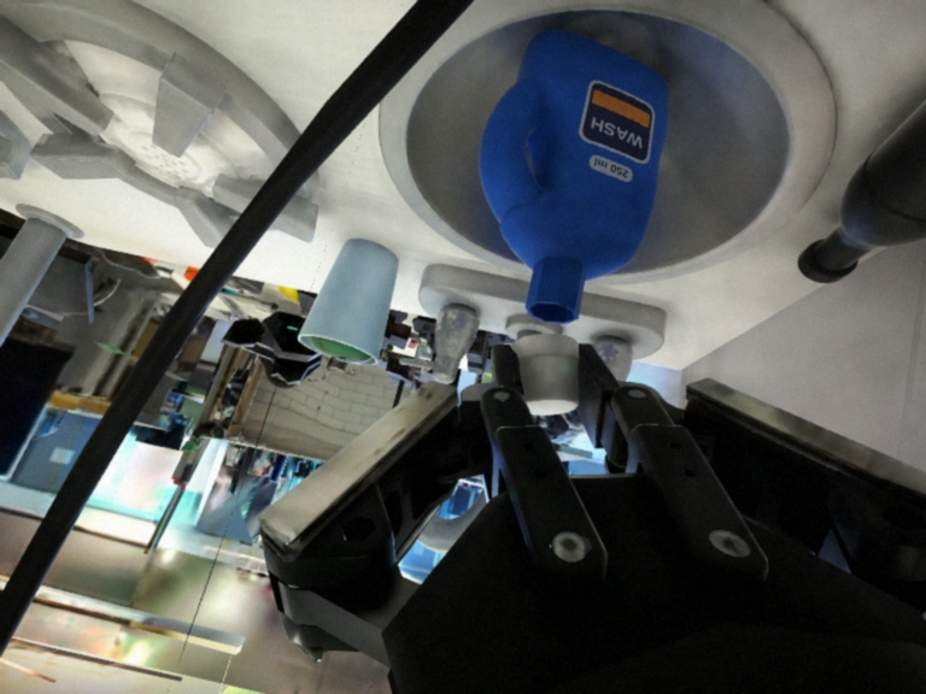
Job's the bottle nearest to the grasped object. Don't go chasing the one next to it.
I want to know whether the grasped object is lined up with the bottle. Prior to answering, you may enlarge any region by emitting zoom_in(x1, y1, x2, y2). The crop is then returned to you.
zoom_in(450, 270, 600, 420)
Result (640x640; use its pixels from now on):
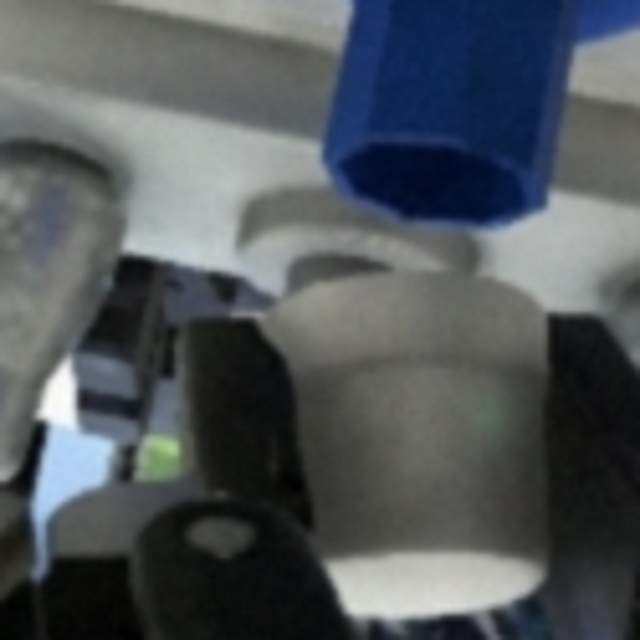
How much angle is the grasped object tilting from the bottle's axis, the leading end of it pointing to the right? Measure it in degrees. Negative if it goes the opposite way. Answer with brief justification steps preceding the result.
Leading end at (396, 329)
20 mm back along its center line: (413, 552)
If it were straight, that would be at (354, 551)
The difference has a component of 58.3 px to the right
At about 12.27 px/mm, that's 58.3 / 12.27 = 4.8 mm
Its tail end leans asin(4.8 / 20) = 14° that way, so its leading end points to the left
Answer: -14
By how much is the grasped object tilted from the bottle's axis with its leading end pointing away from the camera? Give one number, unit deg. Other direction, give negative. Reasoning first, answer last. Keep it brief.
If it were straight, the grasped object would be seen about 70° from end-on
It's seen about 67° from end-on
Its tail end leans 70 - 67 = 3° nearer to the camera, so its leading end points further from the camera
Answer: 3
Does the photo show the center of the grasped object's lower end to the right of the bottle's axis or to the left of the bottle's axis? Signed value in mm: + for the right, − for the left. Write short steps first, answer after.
Leading end at (396, 329), bottle at (432, 184)
Gap along the axis ≈ 14.2 mm
Pushed straight on, it lands at (425, 181)
Its miss has a component of 7.4 px to the left
Scale that way ≈ 11.43 px/mm
Offset = 7.4 / 11.43 = 0.6 mm
Answer: -0.6
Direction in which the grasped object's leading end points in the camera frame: [0.00, -0.92, 0.39]
